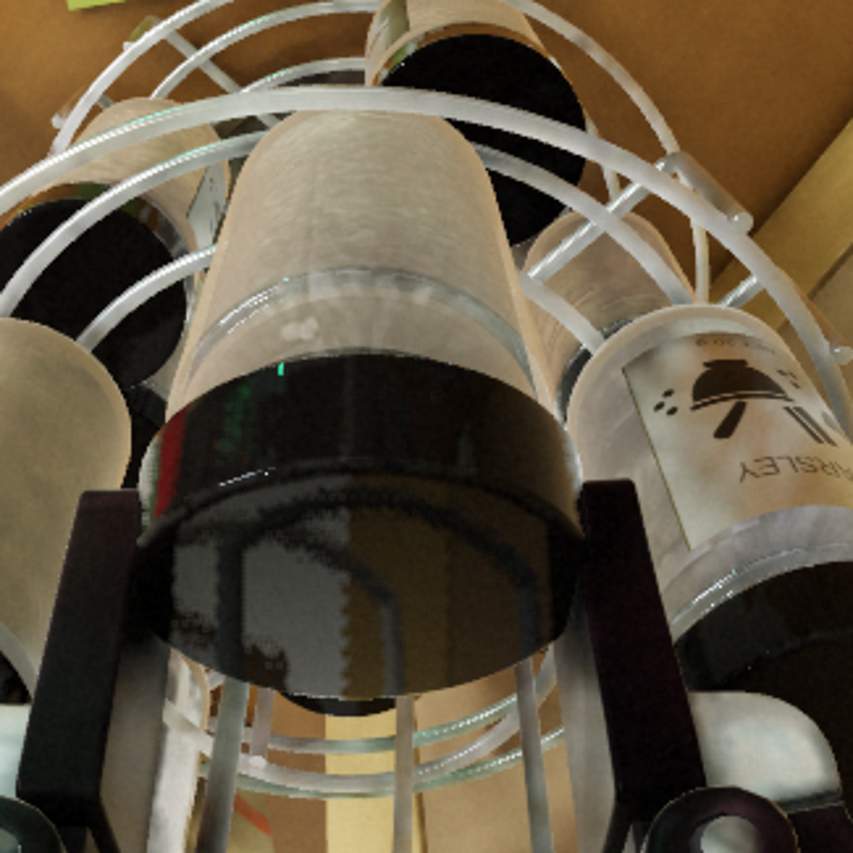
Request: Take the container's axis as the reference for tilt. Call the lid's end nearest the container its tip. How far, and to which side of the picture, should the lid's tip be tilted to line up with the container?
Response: 2° to the right

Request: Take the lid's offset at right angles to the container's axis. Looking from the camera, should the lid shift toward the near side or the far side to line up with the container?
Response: Far side

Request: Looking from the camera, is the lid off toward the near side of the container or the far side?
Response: Near side

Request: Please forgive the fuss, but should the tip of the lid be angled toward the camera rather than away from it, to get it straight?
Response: No

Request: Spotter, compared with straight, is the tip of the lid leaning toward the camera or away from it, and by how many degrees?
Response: Toward the camera, 22°

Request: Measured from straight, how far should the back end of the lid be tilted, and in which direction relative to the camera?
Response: 22°, toward the camera
